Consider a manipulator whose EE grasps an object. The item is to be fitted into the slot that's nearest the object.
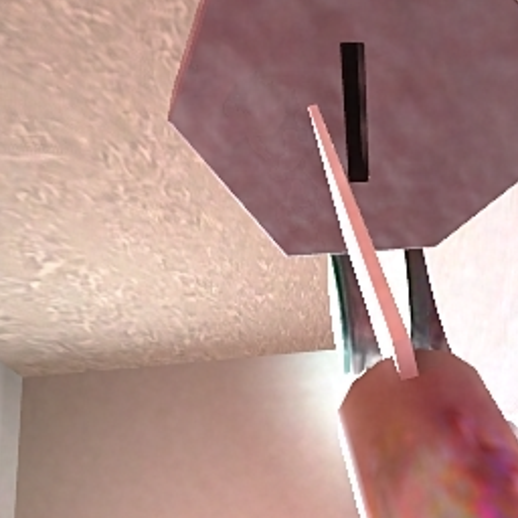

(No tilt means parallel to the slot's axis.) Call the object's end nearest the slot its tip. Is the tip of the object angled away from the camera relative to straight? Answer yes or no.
yes
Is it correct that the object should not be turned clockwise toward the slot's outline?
No
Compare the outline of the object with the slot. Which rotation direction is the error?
Counterclockwise
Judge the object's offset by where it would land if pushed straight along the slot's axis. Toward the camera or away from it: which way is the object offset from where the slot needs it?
Away
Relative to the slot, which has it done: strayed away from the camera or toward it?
away
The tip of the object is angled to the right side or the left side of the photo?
It is angled to the left side.
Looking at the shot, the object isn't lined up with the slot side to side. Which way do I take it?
Right
